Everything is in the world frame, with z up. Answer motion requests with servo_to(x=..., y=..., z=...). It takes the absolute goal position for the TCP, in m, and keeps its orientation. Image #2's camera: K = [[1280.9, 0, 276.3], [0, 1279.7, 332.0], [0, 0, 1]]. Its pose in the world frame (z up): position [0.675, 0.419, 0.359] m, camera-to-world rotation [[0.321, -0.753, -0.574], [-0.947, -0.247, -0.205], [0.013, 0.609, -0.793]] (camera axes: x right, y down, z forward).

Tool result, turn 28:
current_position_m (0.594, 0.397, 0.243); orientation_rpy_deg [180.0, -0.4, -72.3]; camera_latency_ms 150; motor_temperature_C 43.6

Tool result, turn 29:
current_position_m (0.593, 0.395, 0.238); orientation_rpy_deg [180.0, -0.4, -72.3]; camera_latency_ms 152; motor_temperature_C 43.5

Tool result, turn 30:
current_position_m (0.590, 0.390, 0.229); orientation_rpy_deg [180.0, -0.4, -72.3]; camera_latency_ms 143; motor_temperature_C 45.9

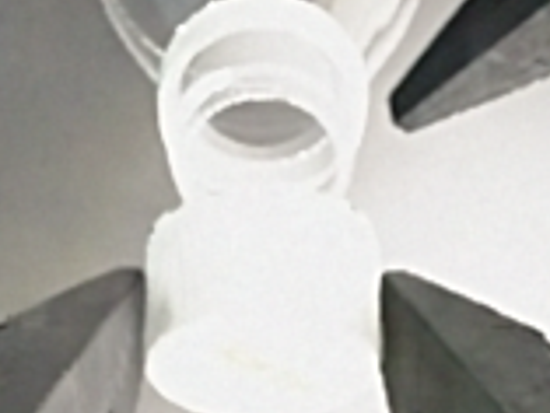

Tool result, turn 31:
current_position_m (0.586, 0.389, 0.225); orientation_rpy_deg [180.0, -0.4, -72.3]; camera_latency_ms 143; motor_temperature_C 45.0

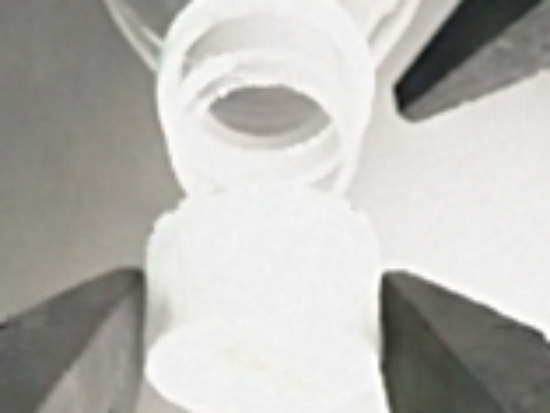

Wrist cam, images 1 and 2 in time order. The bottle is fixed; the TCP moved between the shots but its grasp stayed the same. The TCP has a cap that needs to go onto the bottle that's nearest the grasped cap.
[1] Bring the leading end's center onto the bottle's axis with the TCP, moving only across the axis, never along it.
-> servo_to(x=0.594, y=0.391, z=0.225)
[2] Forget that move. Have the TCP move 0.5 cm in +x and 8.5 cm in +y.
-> servo_to(x=0.591, y=0.474, z=0.225)
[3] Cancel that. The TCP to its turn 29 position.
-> servo_to(x=0.593, y=0.395, z=0.238)
